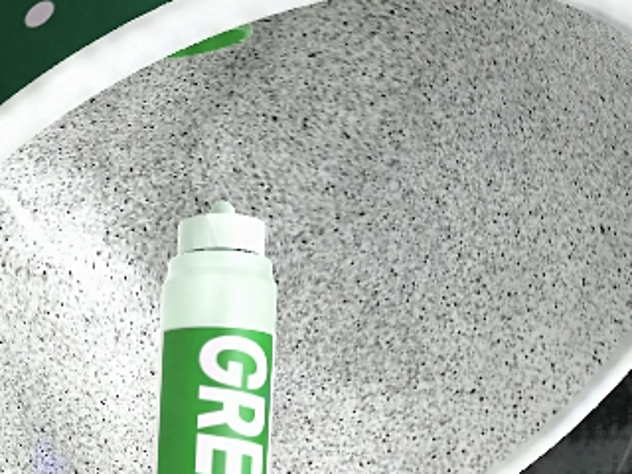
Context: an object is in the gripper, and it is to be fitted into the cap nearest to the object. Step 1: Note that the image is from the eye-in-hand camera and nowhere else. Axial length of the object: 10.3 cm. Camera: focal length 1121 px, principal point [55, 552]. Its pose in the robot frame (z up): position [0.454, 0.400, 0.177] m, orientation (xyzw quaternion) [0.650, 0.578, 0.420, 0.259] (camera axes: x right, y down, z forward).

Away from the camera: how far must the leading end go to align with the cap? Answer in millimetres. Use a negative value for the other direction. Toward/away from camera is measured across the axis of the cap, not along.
0.0
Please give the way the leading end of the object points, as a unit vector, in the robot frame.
[-0.56, 0.24, -0.80]
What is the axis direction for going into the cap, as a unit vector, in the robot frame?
[-0.69, 0.00, -0.73]
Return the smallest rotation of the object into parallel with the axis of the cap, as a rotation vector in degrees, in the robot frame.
[-10, 8, 9]
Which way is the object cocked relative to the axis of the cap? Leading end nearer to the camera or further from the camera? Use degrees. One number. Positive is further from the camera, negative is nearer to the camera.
12
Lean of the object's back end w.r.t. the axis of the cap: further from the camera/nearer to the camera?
Nearer
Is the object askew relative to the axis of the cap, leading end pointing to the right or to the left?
Right
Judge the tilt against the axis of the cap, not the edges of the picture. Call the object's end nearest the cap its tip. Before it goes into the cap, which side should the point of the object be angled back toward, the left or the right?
It should be angled back toward the left.
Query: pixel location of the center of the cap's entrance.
[199, 43]
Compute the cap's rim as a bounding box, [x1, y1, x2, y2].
[152, 29, 247, 57]
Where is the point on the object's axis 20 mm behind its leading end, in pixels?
[216, 330]
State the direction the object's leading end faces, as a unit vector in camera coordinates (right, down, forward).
[0.04, -1.00, -0.03]
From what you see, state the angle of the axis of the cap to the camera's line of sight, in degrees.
79
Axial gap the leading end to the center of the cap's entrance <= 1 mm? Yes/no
No
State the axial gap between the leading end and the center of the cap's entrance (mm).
23.2
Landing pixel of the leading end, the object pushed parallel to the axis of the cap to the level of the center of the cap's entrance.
[202, 43]
